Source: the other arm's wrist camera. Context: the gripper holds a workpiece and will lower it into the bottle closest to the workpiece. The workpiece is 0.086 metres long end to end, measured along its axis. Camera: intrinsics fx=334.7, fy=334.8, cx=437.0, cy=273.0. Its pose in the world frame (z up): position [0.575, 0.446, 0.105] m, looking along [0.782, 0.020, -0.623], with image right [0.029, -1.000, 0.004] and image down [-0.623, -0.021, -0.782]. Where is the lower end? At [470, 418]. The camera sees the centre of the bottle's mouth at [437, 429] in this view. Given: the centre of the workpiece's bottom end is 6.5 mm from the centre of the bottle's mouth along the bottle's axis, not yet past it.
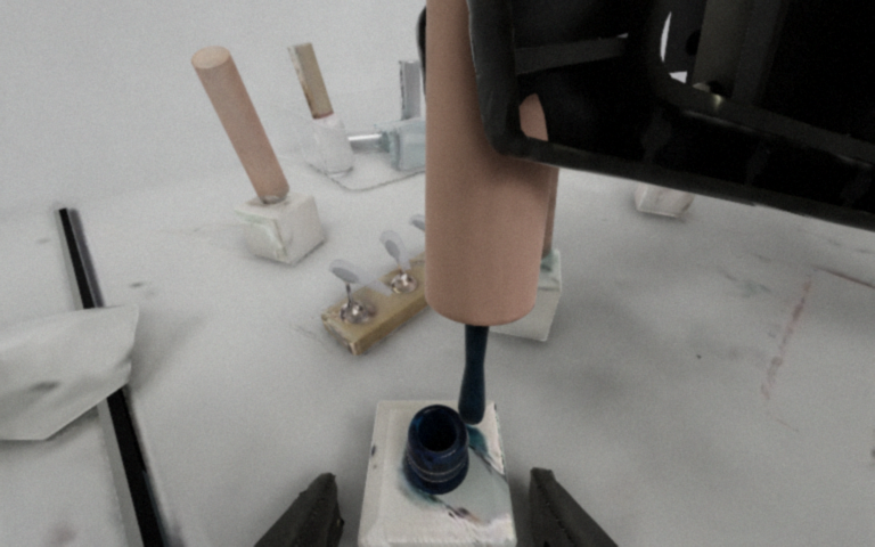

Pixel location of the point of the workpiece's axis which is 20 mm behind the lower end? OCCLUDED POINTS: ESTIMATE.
[477, 324]
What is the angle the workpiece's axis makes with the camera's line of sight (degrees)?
41
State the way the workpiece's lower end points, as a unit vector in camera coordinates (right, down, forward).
[0.00, 0.90, 0.44]
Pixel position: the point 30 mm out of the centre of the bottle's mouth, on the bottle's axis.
[438, 320]
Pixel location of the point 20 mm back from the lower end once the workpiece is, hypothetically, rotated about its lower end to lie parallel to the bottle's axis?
[480, 344]
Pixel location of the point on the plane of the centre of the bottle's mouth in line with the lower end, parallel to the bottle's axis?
[468, 436]
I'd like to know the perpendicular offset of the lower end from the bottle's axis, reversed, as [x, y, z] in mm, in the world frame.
[1.1, 5.9, 0.0]
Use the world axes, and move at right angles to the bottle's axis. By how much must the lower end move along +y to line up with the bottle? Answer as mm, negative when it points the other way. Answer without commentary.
+5.9
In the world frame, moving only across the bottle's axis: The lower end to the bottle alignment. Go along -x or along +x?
+x
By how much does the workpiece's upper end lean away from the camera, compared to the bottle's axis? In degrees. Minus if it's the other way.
+12
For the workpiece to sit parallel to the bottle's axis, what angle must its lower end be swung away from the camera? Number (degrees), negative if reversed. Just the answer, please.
+12
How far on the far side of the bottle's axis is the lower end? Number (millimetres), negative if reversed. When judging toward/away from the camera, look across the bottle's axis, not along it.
-0.7
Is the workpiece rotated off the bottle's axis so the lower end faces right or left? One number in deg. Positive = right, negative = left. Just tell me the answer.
+1
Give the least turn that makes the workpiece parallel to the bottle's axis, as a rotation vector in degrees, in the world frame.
[0, -12, 0]
